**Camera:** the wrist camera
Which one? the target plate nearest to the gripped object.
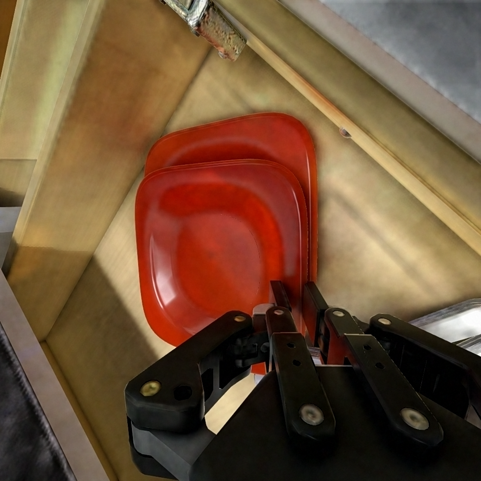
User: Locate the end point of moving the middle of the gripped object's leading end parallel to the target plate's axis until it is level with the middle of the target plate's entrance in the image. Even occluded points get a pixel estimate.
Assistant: [217, 262]
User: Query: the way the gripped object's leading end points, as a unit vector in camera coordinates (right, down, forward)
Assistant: [0.49, -0.14, 0.86]
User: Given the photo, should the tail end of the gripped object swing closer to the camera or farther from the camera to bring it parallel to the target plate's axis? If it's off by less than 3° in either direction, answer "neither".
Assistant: neither
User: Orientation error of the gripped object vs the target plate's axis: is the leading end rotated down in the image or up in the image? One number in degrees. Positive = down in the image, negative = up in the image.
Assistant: -1
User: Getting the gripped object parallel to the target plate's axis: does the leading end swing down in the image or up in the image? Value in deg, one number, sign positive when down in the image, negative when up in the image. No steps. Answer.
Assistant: 1
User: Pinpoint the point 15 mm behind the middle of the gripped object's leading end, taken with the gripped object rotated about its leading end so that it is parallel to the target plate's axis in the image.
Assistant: [204, 267]
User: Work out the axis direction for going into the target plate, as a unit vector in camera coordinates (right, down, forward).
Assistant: [0.50, -0.13, 0.86]
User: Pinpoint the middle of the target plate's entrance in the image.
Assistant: [213, 227]
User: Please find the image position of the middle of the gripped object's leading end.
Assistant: [215, 263]
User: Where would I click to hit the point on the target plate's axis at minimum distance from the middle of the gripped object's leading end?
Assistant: [211, 227]
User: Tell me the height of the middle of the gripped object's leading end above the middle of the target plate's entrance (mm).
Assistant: 2 mm
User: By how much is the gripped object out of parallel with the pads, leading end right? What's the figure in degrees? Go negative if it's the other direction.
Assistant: 29
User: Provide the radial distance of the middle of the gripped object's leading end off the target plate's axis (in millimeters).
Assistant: 29 mm
